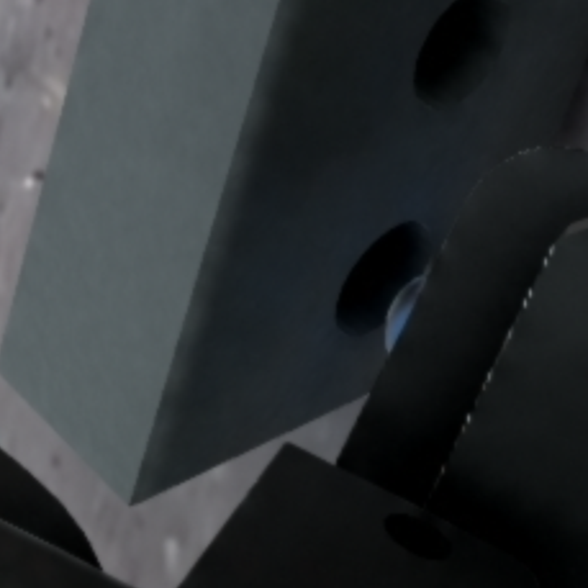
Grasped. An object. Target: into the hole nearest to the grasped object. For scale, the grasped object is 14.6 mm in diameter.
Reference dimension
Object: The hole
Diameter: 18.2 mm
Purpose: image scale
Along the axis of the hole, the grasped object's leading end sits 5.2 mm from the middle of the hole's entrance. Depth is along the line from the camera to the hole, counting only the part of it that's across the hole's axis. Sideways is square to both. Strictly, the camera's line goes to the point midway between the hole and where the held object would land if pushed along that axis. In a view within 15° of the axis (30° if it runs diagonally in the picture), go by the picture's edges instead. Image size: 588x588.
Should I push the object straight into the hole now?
Not yet. Swing the object's tail end 4 degrees farther from the camera, pivoting on its leading end. Then push it straight in.

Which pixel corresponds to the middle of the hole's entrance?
(385, 278)

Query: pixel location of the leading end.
(409, 302)

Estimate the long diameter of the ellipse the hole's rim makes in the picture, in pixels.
138 px

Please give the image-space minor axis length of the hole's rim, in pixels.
63 px

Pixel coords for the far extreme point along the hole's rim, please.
(409, 297)

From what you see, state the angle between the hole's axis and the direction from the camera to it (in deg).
61 degrees

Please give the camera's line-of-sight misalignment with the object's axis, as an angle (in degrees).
59 degrees

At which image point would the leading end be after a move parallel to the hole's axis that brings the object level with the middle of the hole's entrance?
(382, 281)
